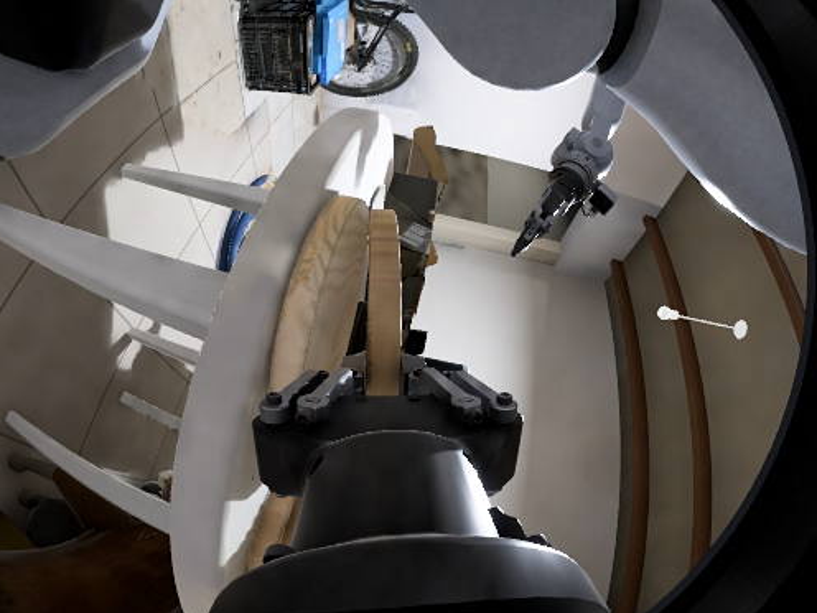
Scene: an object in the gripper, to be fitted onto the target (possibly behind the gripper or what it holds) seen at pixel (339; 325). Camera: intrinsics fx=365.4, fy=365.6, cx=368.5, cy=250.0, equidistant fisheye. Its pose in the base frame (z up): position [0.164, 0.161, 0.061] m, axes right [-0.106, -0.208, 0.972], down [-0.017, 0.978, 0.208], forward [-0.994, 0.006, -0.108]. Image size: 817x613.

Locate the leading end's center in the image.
[367, 333]

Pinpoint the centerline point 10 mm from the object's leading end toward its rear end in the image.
[379, 333]

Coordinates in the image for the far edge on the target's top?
[352, 328]

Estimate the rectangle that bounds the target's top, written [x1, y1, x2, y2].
[297, 200, 369, 447]

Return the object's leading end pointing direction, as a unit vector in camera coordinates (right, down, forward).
[-1.00, -0.02, 0.01]

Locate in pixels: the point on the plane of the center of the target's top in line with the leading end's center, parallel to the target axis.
[341, 327]

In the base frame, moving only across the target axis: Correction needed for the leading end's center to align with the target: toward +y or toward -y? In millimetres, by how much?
3.8 mm -y

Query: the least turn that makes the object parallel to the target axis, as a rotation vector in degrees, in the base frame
[-11, 6, 0]

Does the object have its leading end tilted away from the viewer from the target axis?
no

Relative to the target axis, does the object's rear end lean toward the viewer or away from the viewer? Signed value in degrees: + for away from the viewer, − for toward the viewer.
+3

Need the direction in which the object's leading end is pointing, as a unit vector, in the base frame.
[0.10, 0.19, -0.98]

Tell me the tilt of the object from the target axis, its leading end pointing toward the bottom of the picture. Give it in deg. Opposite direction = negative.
+12

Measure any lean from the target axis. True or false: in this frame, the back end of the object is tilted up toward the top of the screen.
True
